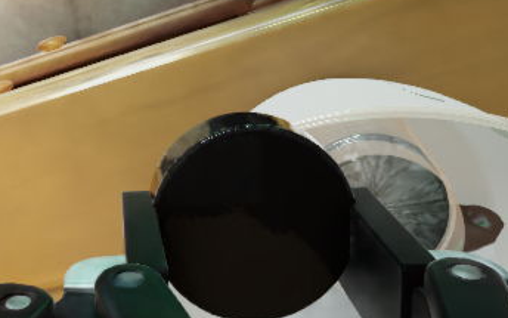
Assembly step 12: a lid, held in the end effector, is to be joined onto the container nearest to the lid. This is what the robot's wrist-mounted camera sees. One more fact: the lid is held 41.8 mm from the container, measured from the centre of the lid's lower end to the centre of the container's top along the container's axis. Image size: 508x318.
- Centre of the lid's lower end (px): (243, 205)
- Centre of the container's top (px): (372, 210)
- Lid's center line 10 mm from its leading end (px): (252, 222)
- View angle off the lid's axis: 24°
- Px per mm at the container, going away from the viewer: 3.5
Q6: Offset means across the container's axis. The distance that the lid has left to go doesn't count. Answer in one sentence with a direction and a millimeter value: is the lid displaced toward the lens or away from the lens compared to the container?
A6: It is displaced 19 mm toward the lens.
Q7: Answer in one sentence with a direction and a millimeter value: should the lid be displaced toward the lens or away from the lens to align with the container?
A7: It should be displaced 19 mm away from the lens.
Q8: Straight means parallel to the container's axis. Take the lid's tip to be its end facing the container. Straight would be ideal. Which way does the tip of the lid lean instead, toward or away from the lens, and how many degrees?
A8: Toward the lens, 4°
